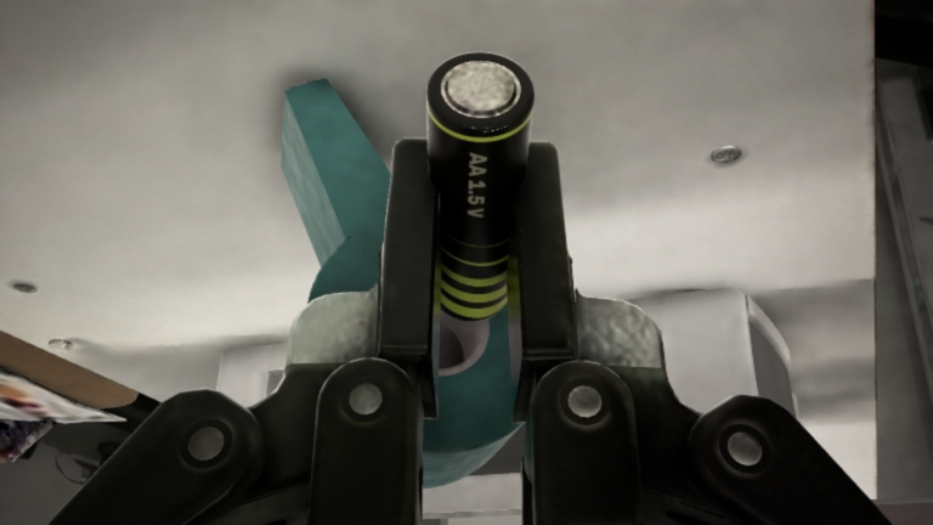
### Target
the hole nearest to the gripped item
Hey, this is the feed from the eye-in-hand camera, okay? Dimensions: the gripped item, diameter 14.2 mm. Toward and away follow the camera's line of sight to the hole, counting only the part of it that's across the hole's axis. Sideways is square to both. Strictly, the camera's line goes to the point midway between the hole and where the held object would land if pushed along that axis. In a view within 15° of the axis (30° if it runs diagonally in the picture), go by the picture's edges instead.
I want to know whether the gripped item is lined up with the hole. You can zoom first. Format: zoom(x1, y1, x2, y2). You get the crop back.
zoom(310, 100, 650, 440)
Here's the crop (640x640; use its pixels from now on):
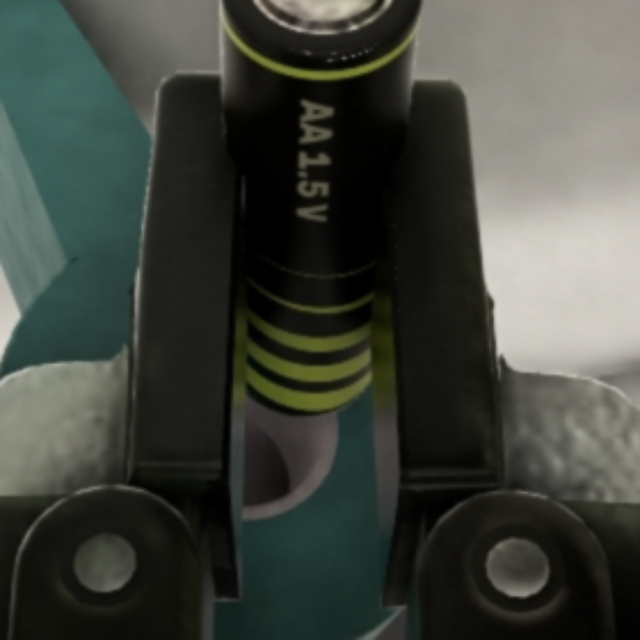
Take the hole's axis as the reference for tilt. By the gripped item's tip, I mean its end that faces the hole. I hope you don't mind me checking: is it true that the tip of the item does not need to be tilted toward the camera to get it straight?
Yes
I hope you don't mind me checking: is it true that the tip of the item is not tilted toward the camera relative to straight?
No
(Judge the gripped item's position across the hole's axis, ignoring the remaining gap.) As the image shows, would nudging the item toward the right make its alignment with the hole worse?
Yes
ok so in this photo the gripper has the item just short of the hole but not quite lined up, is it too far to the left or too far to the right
too far to the right
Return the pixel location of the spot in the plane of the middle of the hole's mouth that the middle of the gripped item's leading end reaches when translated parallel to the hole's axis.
(268, 428)
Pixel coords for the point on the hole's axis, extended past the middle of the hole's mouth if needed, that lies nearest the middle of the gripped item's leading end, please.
(270, 355)
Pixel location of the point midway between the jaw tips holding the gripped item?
(309, 147)
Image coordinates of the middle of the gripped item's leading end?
(302, 362)
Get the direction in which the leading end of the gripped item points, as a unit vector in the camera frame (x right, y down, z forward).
[-0.02, 0.55, 0.83]
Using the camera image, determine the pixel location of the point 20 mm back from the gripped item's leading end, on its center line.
(308, 237)
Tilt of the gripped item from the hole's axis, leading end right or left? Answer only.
Right
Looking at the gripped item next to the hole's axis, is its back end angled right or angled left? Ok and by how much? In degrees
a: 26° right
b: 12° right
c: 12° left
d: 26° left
c
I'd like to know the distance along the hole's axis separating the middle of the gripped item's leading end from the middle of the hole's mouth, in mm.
16.8 mm
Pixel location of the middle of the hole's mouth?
(238, 422)
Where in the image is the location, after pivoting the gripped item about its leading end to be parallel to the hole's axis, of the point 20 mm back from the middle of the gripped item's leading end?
(352, 265)
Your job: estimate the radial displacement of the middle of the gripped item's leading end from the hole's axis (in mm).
3.2 mm
